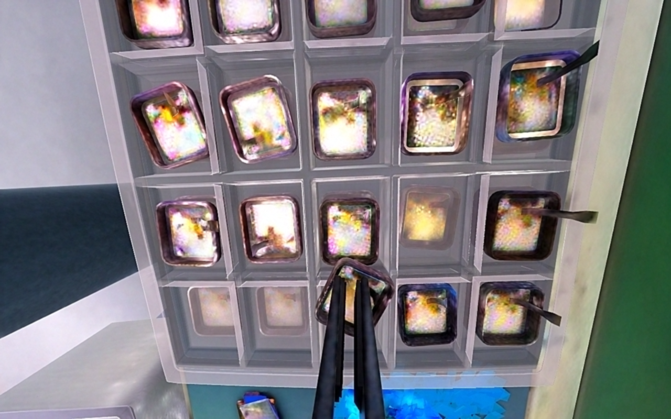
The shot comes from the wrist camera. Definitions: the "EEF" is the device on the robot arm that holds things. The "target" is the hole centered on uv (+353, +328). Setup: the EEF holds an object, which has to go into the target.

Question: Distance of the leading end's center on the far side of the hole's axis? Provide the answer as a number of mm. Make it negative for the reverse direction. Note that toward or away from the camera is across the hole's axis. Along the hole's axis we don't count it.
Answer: -28

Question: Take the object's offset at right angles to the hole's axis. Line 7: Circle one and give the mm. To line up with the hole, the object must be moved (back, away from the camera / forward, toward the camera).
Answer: Back, away from the camera, 28 mm

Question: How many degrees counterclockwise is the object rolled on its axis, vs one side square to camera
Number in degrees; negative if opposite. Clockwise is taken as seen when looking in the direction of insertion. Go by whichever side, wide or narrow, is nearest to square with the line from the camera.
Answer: -27.4

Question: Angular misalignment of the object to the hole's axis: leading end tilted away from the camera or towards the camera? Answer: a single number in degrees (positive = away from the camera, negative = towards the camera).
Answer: -0.5

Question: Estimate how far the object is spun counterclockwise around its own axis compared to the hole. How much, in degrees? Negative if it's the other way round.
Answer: -25.8

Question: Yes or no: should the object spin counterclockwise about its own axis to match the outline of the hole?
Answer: Yes

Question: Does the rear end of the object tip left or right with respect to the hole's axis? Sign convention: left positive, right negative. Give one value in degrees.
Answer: 1.2

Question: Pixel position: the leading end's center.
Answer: (353, 294)

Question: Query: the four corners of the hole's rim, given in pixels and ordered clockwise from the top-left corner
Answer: (315, 285), (390, 284), (388, 368), (319, 367)

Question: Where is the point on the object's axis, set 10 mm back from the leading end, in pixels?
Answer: (353, 303)

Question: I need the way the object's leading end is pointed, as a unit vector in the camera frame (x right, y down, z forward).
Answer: [0.06, -0.19, 0.98]

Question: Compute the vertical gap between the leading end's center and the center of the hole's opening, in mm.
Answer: 2 mm

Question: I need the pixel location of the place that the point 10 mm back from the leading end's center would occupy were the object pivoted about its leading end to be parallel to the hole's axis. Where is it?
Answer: (353, 303)

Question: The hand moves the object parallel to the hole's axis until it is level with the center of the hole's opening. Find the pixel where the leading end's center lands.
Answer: (353, 292)
